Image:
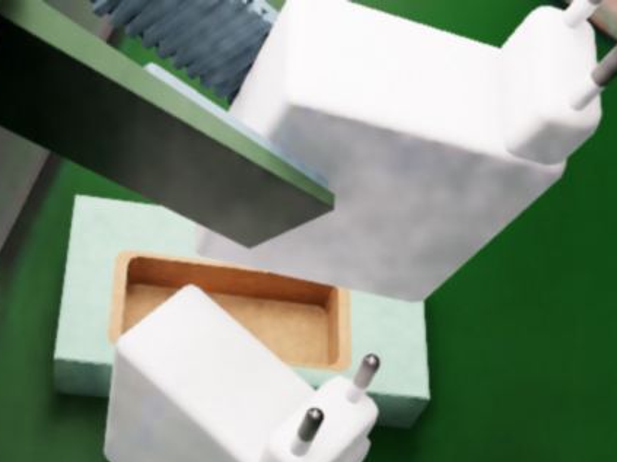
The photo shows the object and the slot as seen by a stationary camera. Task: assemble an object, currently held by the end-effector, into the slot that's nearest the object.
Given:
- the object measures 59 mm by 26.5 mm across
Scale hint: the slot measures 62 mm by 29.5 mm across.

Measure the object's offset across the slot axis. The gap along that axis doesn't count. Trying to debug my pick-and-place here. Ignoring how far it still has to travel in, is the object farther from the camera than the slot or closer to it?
Closer

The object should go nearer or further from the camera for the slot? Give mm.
Further, 6.7 mm.

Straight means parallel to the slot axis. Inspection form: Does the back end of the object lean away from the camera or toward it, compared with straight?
The back end leans 4° toward the camera.

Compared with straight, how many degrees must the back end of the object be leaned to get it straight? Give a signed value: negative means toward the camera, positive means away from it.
+4°

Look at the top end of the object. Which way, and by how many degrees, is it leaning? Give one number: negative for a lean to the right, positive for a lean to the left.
-11°

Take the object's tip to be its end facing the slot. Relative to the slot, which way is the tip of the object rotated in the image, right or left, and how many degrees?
Left, 11 degrees

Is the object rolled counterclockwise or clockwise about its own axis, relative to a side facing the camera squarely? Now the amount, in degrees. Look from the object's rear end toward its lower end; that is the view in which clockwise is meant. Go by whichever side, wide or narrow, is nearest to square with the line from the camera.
counterclockwise, 31°

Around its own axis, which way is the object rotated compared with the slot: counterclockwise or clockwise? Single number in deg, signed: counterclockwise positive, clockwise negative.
0

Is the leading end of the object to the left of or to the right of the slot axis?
right

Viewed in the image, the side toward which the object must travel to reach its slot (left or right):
Left

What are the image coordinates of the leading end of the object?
(310, 237)

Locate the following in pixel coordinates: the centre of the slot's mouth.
(233, 310)

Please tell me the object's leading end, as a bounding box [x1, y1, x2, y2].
[192, 165, 417, 307]

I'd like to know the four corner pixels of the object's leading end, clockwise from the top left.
(199, 165), (416, 219), (417, 307), (192, 258)

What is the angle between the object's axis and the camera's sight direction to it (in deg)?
37°

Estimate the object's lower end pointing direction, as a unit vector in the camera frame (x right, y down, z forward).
[-0.35, 0.32, 0.88]

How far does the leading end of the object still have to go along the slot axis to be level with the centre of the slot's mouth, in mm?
49.7 mm

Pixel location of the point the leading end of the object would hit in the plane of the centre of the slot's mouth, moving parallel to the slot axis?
(272, 343)

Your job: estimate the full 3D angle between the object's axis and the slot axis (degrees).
12°
